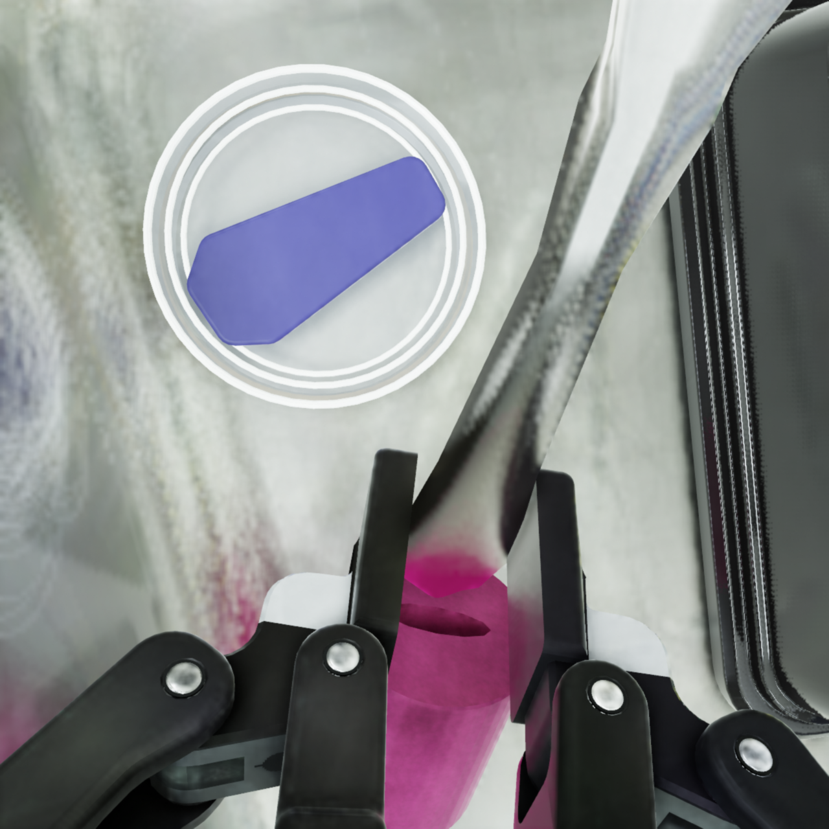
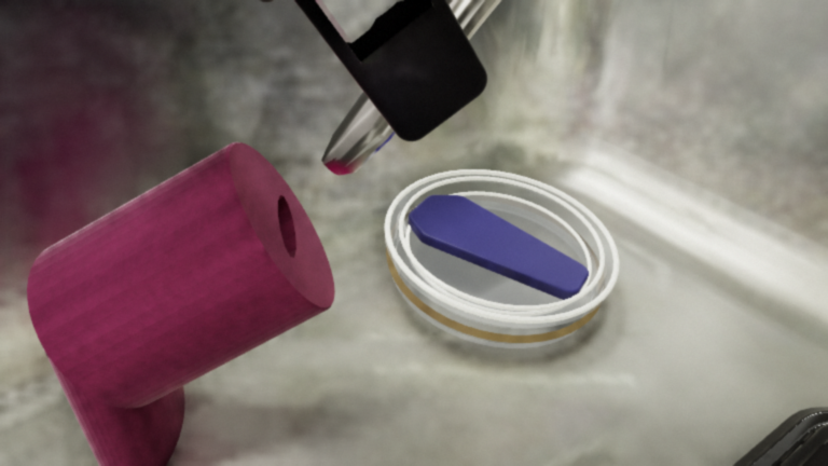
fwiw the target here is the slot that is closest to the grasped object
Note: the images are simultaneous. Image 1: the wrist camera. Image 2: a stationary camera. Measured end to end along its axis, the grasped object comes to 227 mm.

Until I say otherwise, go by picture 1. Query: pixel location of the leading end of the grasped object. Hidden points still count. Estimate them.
(436, 584)

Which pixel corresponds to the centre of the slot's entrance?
(436, 620)

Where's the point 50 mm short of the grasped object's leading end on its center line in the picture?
(494, 456)

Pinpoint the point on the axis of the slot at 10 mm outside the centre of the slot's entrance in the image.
(447, 588)

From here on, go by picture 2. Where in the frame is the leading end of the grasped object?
(331, 166)

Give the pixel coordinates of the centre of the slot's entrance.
(286, 224)

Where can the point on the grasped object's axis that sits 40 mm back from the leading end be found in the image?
(446, 32)

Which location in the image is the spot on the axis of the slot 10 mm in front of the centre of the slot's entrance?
(322, 205)

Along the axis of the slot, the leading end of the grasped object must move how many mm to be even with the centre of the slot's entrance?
16.3 mm

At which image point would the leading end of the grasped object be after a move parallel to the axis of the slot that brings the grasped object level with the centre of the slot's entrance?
(272, 199)

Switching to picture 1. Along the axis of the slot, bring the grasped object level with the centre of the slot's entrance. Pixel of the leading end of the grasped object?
(419, 637)

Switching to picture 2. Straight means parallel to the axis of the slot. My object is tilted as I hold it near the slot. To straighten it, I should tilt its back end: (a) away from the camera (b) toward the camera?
a
